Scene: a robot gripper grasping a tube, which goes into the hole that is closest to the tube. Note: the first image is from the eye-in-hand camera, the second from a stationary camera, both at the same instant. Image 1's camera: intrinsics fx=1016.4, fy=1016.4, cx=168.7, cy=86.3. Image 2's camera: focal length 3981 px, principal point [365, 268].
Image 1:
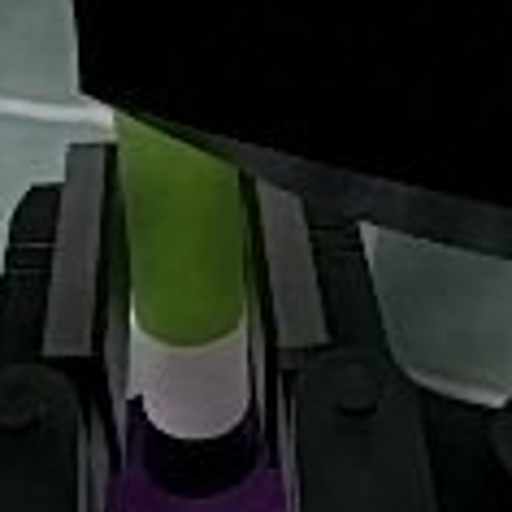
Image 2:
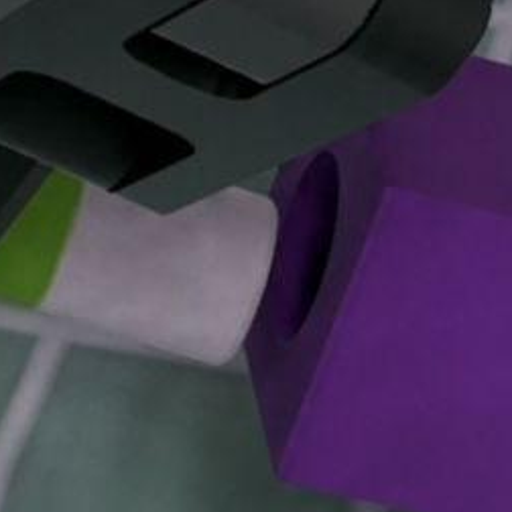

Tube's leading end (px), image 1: [196, 401]
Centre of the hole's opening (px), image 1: [200, 447]
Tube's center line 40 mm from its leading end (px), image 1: [180, 186]
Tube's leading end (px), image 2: [249, 283]
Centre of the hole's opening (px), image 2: [303, 247]
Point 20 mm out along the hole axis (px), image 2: [97, 196]
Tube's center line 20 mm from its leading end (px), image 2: [45, 219]
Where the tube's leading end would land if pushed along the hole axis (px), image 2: [280, 290]
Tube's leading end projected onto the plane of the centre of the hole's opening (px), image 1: [199, 415]
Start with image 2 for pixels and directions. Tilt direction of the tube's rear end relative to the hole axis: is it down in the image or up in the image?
Up
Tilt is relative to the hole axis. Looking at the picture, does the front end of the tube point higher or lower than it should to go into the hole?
lower
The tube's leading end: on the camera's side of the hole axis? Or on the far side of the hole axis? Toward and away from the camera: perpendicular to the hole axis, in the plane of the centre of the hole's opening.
Far side
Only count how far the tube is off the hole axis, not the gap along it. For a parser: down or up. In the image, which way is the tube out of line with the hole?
down
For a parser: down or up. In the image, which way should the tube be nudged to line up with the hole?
up
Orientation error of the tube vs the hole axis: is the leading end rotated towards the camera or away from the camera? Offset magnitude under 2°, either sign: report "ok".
Towards
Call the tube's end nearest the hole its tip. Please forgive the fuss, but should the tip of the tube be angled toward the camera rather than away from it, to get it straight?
No
